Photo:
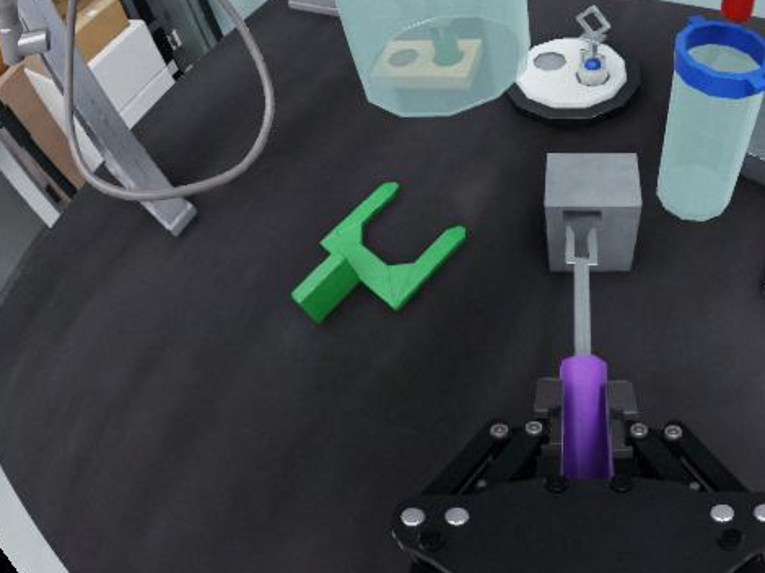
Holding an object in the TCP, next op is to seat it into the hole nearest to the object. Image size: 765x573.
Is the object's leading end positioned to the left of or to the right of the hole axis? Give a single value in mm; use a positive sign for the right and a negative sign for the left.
-1
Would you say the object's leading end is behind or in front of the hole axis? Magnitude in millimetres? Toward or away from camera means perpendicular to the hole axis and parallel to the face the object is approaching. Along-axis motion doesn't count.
1 mm behind
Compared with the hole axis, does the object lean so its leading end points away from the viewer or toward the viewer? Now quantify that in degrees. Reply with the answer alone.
8 deg away
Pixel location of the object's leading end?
x=580, y=229
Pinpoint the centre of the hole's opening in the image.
x=582, y=215
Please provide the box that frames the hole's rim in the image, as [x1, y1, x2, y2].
[562, 210, 602, 221]
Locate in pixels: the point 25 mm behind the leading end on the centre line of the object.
x=581, y=272
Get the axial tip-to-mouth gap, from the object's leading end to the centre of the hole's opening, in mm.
7
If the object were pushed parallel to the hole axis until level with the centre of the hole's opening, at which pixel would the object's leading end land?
x=580, y=217
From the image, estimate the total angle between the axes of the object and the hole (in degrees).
8
